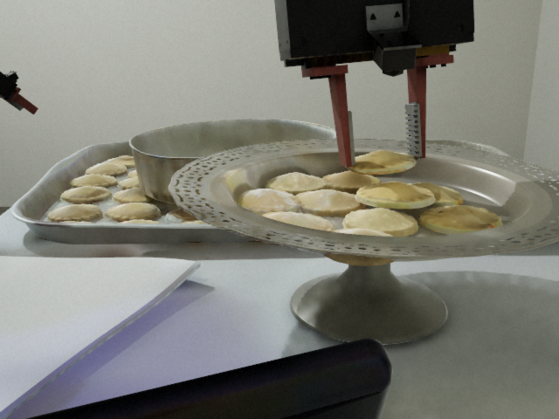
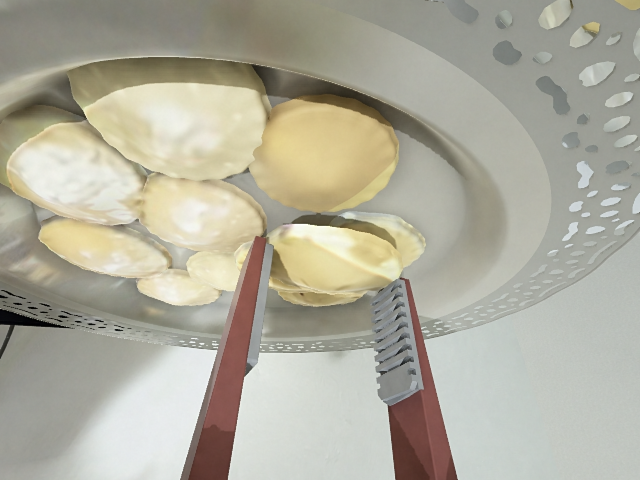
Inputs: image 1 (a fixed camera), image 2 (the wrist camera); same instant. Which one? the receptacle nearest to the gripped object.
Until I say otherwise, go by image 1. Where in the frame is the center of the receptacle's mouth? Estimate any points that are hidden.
(375, 185)
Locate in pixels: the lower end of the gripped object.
(381, 164)
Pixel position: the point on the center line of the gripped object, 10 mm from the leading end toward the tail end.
(381, 152)
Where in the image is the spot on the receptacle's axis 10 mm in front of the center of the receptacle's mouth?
(376, 171)
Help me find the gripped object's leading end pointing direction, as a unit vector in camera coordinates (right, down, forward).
[0.07, 0.94, 0.33]
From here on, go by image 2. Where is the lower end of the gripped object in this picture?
(332, 261)
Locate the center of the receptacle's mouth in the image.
(257, 281)
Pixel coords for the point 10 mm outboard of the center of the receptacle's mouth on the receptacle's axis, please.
(255, 301)
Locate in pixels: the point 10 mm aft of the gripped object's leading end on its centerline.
(331, 285)
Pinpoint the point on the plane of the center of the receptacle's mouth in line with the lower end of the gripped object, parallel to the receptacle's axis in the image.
(332, 251)
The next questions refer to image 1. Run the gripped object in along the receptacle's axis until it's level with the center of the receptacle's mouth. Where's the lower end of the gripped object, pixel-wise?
(381, 169)
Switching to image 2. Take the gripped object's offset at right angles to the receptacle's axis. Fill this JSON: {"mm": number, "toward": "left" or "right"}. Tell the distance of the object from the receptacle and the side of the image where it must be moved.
{"mm": 31.6, "toward": "left"}
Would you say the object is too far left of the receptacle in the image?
No
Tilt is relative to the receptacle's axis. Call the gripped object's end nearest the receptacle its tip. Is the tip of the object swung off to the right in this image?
Yes.
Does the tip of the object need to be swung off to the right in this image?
No.
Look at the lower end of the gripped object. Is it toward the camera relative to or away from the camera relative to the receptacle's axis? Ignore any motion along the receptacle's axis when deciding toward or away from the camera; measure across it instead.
Toward
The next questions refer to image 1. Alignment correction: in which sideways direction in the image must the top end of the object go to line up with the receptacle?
Right
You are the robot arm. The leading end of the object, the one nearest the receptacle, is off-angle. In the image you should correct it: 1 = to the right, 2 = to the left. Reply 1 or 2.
2
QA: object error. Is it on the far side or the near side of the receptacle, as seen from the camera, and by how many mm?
Far side, 45.7 mm
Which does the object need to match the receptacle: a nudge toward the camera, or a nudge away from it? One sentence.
It needs a nudge toward the camera.
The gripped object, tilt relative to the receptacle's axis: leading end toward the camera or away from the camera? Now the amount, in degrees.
Away, 2°
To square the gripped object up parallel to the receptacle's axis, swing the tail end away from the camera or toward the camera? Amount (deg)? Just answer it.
Away, 2°
